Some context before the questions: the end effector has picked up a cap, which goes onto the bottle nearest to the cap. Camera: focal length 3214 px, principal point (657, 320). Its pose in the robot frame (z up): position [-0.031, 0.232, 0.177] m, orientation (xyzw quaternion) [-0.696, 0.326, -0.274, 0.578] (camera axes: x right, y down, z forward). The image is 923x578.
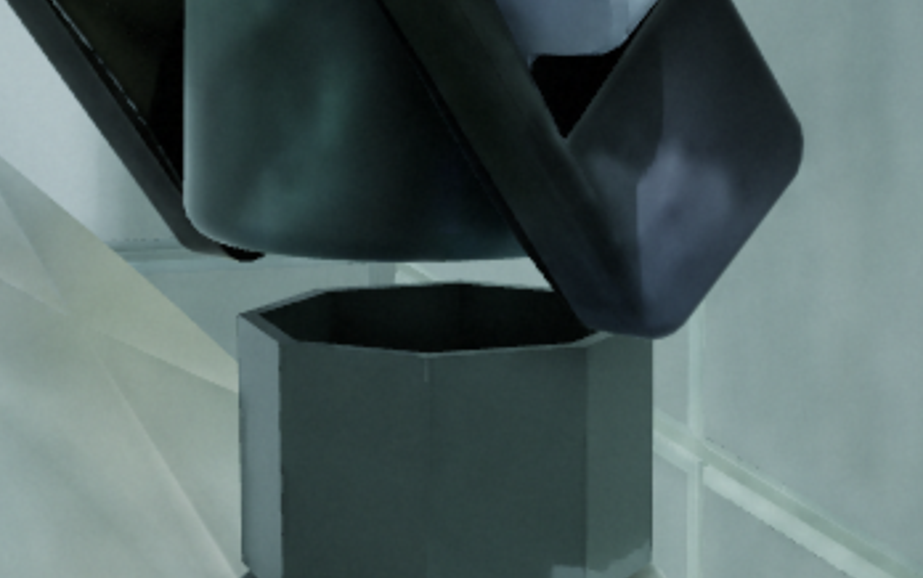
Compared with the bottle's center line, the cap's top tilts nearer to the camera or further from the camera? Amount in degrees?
Further, 1 degree
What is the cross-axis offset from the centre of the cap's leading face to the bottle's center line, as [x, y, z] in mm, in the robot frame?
[1.5, 0.0, 0.0]
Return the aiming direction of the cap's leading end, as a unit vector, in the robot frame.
[-0.02, 0.00, -1.00]
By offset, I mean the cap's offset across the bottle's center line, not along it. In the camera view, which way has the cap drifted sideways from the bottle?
To the left
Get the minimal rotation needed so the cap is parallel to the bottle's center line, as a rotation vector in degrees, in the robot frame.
[0, -1, 0]
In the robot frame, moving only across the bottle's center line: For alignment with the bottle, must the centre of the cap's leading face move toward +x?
Yes
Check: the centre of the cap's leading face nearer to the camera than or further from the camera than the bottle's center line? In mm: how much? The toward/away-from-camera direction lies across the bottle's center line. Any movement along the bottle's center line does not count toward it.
Nearer, 1.1 mm
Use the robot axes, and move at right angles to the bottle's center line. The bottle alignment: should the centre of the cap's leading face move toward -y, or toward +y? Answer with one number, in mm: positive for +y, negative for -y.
0.0
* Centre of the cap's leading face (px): (428, 232)
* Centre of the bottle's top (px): (443, 314)
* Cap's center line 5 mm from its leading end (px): (428, 166)
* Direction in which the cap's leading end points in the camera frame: [-0.02, 0.99, 0.17]
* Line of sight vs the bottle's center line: 80 degrees
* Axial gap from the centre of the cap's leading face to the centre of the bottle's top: 6.6 mm
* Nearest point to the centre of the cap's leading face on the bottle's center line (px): (442, 229)
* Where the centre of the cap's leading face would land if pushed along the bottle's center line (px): (429, 317)
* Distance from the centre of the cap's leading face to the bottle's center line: 1.5 mm
